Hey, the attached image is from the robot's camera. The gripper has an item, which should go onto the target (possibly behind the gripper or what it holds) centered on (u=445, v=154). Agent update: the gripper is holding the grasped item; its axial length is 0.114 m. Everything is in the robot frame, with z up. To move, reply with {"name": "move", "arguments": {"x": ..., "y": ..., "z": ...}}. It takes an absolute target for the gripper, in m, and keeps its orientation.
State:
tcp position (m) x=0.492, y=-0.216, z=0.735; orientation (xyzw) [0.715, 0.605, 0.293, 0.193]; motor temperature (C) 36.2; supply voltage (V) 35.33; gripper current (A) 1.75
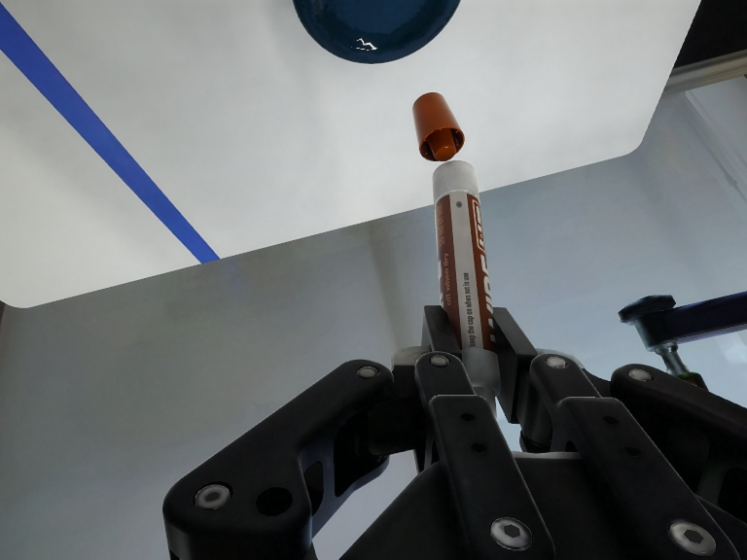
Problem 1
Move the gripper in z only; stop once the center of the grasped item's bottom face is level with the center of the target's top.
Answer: {"name": "move", "arguments": {"x": 0.492, "y": -0.216, "z": 0.731}}
